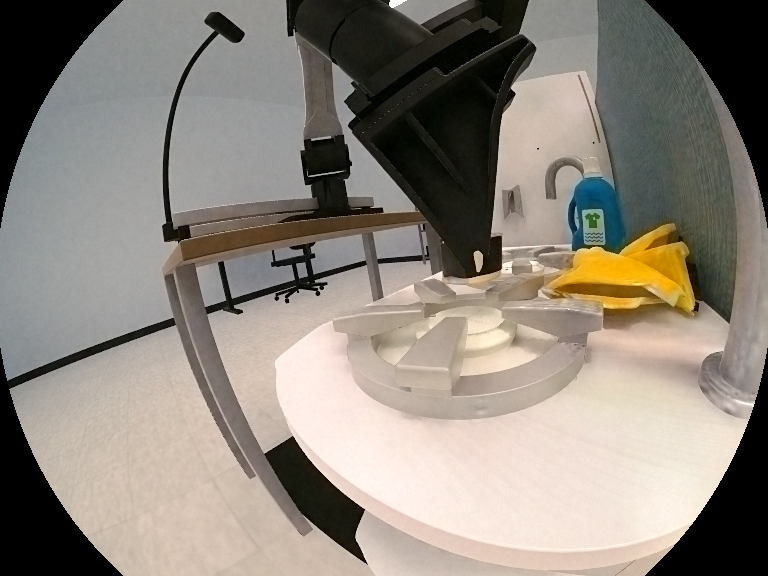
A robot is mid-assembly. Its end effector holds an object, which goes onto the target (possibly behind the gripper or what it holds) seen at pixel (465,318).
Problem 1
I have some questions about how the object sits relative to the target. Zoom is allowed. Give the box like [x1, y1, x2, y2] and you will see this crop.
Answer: [350, 220, 520, 390]
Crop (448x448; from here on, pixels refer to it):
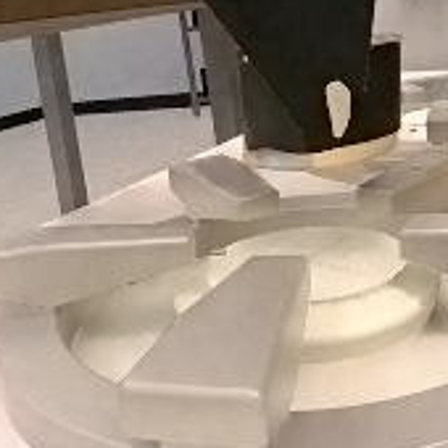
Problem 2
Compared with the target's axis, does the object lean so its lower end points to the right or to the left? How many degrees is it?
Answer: 1 deg right
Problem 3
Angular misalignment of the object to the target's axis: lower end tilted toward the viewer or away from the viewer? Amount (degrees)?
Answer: 1 deg toward
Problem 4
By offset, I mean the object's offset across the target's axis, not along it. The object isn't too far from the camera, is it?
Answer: Yes, it is.
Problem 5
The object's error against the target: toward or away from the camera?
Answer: Away
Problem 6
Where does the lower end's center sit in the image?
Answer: (320, 156)
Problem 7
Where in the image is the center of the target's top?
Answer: (305, 258)
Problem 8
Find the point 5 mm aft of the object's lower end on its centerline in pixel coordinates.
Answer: (317, 132)
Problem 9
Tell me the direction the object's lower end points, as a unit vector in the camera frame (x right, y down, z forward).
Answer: [0.18, 0.97, 0.17]
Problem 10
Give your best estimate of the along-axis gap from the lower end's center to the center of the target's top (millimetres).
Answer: 19.0
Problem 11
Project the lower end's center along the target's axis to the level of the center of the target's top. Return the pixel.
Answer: (328, 242)
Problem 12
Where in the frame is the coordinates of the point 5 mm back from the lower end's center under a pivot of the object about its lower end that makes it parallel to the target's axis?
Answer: (318, 132)
